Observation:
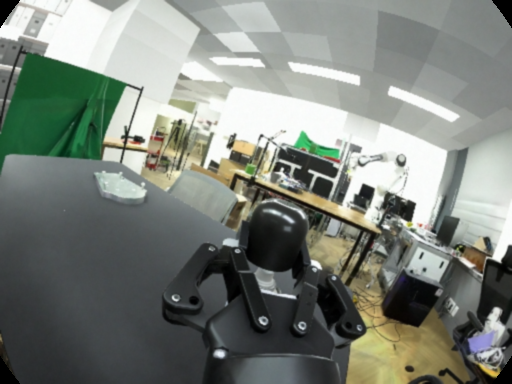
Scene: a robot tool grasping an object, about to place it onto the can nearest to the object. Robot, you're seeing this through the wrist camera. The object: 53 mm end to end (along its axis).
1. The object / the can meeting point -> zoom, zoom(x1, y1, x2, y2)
zoom(220, 210, 330, 320)
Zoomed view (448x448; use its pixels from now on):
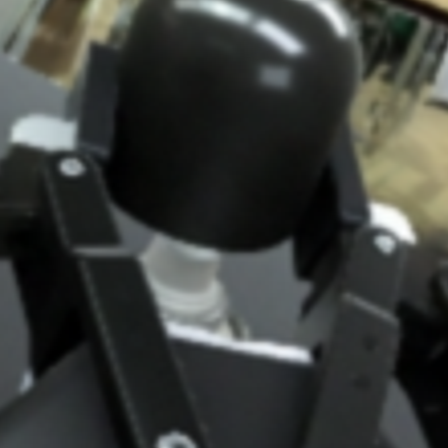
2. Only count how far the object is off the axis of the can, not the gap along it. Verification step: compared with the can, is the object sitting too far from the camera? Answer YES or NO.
NO
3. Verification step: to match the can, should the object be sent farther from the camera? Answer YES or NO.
YES
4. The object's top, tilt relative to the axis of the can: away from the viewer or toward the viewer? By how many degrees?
toward, 3°
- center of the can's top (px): (190, 242)
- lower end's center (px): (190, 183)
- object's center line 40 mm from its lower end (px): (254, 30)
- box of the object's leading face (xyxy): [81, 123, 295, 252]
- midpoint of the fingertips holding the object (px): (206, 104)
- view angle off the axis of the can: 62°
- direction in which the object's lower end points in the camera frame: [-0.32, 0.92, 0.22]
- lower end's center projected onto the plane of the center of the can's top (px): (166, 243)
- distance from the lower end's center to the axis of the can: 7 mm
